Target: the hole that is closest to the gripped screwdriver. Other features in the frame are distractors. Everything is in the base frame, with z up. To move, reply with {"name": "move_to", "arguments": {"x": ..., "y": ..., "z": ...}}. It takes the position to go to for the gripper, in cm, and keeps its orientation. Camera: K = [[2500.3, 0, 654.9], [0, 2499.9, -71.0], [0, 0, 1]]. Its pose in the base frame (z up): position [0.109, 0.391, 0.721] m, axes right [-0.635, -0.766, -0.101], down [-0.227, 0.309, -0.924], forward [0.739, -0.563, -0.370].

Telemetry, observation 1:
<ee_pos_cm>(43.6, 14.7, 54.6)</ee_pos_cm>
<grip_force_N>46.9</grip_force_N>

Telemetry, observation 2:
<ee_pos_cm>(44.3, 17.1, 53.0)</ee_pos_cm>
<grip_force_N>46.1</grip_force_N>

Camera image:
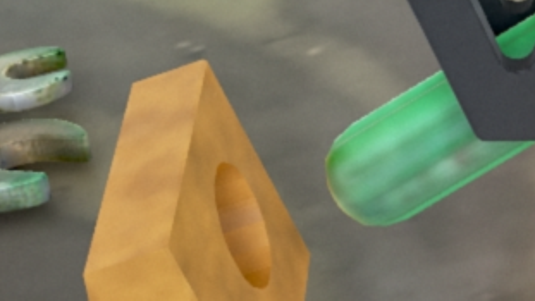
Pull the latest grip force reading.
46.1 N

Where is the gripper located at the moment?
(44.3, 17.1, 53.0)

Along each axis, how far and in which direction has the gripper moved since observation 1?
(0.7, 2.4, -1.6)

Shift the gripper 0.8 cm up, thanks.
{"name": "move_to", "arguments": {"x": 44.3, "y": 17.1, "z": 53.8}}

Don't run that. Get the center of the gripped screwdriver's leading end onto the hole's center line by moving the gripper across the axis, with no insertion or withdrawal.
{"name": "move_to", "arguments": {"x": 44.3, "y": 17.1, "z": 53.0}}
